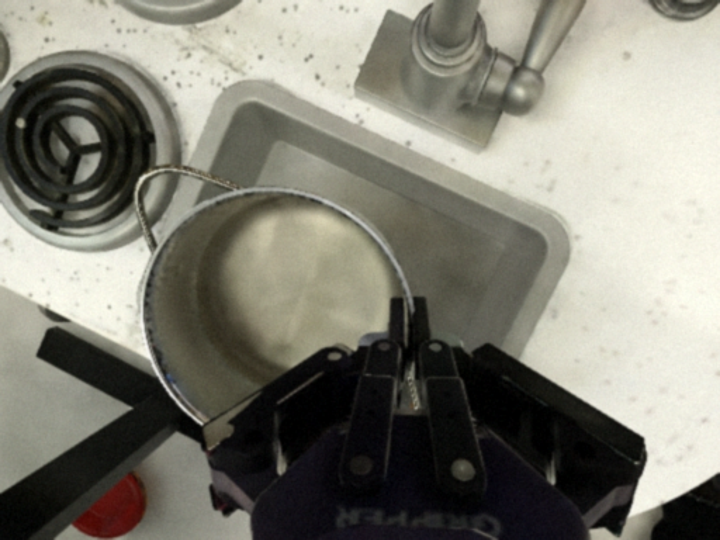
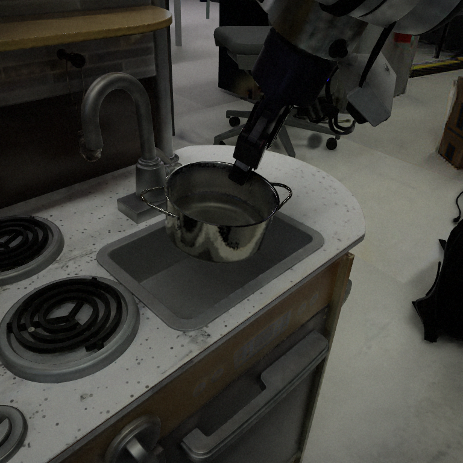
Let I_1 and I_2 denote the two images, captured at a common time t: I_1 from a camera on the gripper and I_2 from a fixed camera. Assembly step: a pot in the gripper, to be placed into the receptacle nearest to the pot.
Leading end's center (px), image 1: (305, 292)
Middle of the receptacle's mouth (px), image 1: (345, 275)
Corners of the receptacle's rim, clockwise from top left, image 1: (241, 94), (557, 239), (447, 452), (151, 307)
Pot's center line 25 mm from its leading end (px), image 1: (294, 305)
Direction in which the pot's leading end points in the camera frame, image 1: [0.10, -0.22, 0.97]
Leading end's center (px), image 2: (215, 233)
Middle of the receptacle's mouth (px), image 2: (215, 245)
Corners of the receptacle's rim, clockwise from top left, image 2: (104, 253), (234, 193), (317, 237), (185, 323)
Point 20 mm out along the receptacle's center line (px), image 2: (215, 232)
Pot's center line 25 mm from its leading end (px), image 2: (217, 217)
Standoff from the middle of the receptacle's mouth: 33.2 mm
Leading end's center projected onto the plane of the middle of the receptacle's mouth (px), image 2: (214, 255)
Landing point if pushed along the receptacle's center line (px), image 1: (315, 286)
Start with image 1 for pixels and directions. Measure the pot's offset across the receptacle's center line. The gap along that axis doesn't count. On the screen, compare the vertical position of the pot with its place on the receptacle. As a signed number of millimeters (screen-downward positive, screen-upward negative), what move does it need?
-7.9 mm
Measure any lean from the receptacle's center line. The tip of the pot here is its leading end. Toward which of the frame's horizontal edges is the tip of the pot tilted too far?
Toward the top edge
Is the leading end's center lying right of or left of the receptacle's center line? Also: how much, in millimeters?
20.4 mm left
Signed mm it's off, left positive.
20.4 mm
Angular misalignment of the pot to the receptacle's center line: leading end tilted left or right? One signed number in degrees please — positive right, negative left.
1.3
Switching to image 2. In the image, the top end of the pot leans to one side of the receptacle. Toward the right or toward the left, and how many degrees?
Toward the right, 7.4°
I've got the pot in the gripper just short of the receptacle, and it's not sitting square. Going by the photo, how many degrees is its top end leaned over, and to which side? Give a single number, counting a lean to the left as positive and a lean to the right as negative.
-7.4°
